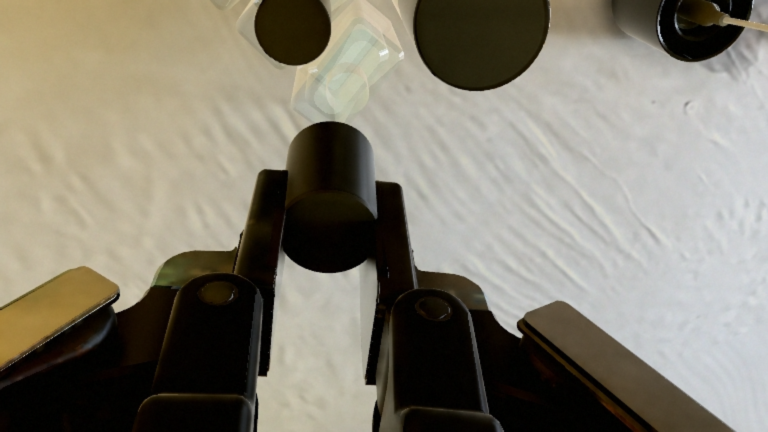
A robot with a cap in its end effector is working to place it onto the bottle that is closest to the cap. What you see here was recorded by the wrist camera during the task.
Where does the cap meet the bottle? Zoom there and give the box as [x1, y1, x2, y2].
[190, 40, 440, 290]
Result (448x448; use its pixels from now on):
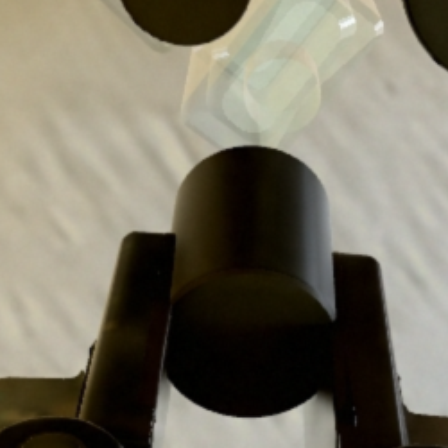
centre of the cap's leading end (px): (252, 215)
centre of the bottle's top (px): (282, 96)
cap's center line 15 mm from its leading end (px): (250, 283)
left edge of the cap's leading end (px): (174, 217)
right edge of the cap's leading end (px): (330, 214)
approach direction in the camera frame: [-0.07, -0.47, 0.88]
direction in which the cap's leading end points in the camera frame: [-0.05, -0.58, 0.81]
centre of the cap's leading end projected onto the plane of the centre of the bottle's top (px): (252, 97)
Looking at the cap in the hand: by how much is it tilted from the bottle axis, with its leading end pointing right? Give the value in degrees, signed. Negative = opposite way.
1.2
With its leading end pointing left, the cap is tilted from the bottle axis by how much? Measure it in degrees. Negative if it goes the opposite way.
-1.2
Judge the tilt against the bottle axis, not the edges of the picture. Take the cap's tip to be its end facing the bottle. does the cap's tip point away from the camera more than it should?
no
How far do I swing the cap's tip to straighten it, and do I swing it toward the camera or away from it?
7.1°, away from the camera
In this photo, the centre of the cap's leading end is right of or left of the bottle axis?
left
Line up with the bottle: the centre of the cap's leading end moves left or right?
right
